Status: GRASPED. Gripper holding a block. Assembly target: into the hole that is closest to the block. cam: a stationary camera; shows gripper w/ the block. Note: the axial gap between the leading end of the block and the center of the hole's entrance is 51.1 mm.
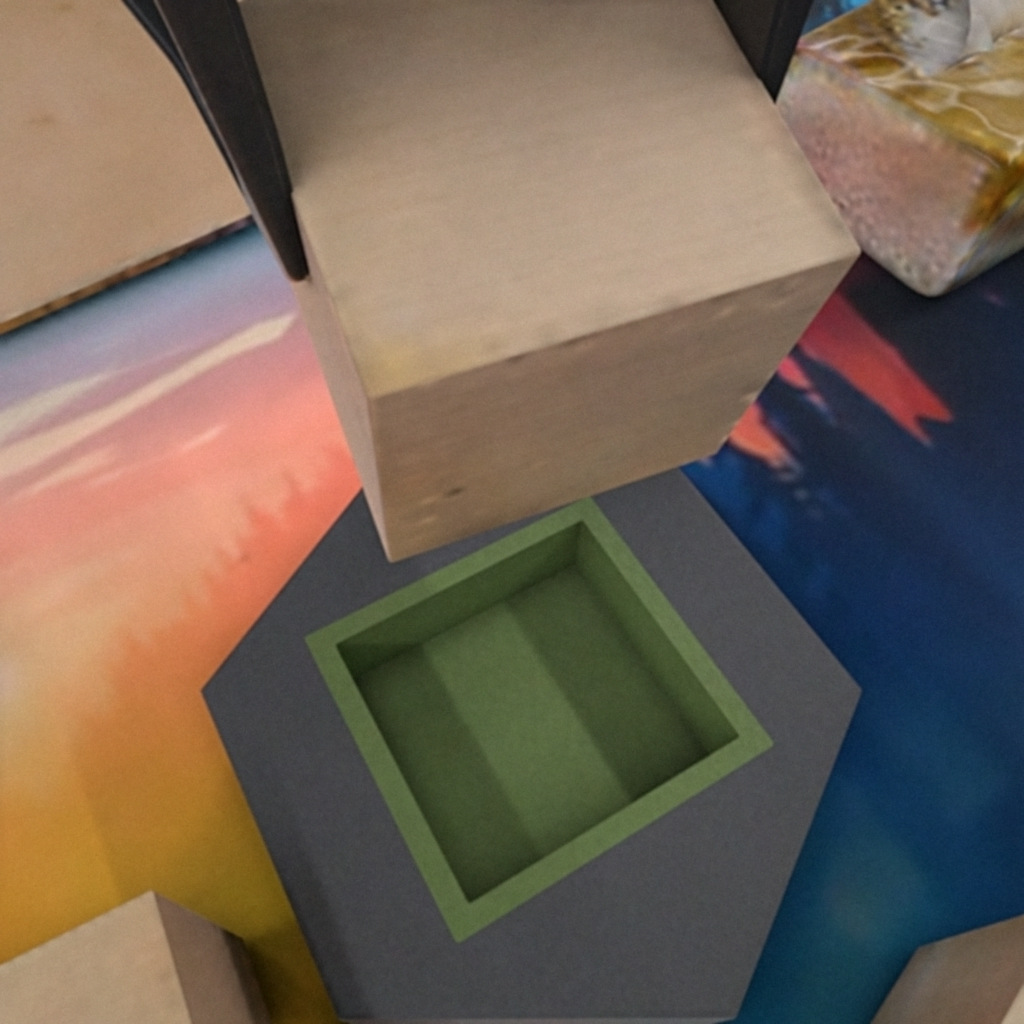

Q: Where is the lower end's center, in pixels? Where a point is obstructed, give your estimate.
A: (500, 366)
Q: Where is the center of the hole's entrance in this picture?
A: (532, 689)
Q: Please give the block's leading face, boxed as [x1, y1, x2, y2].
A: [289, 200, 717, 564]
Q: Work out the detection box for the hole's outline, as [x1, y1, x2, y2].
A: [334, 519, 740, 904]
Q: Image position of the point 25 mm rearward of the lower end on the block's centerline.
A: (511, 284)
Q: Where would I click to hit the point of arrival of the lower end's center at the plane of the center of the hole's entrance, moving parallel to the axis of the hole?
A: (500, 516)
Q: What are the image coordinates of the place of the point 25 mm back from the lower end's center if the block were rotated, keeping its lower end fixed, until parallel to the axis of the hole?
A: (499, 259)
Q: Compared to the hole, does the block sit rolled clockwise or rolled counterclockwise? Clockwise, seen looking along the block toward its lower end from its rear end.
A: clockwise
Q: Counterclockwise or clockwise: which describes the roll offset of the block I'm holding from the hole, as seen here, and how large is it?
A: Clockwise, 8.5°.
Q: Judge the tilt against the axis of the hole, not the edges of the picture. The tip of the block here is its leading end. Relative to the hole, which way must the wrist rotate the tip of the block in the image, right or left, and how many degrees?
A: Right, 4.7 degrees
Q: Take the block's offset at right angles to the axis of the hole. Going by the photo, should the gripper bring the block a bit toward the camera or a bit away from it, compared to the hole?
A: A bit toward the camera, 41.0 mm.
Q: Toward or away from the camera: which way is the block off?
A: Away from the camera
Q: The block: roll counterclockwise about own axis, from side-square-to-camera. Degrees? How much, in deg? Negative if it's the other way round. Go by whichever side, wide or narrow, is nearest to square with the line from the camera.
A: +28.2
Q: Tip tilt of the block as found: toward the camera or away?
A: As found, the tip is tilted 11.3° away from the camera.
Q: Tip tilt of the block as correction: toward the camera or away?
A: As correction, the tip should be tilted 11.3° toward the camera.
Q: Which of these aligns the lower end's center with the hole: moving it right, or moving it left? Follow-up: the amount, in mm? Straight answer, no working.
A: 7.7 mm right
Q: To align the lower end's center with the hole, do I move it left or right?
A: right
